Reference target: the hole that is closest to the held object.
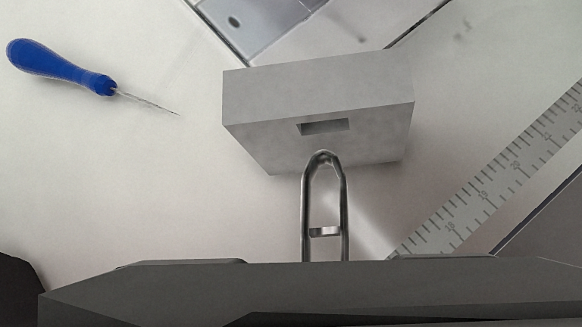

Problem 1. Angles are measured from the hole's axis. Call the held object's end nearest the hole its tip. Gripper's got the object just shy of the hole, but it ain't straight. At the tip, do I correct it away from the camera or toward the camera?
Toward

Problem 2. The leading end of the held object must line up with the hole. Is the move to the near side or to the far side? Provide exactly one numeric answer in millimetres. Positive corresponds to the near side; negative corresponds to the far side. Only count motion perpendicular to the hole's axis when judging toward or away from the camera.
+12

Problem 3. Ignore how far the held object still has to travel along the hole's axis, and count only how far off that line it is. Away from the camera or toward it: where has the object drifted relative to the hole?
Away from it

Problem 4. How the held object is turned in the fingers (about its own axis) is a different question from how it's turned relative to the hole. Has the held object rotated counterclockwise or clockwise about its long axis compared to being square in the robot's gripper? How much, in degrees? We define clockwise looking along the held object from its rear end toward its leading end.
Counterclockwise, 8°

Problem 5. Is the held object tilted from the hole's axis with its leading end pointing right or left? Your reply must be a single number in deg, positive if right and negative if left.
+5
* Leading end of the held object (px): x=324, y=153
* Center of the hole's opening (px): x=323, y=127
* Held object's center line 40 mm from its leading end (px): x=323, y=238
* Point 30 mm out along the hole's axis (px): x=329, y=193
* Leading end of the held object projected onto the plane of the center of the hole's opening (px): x=323, y=140
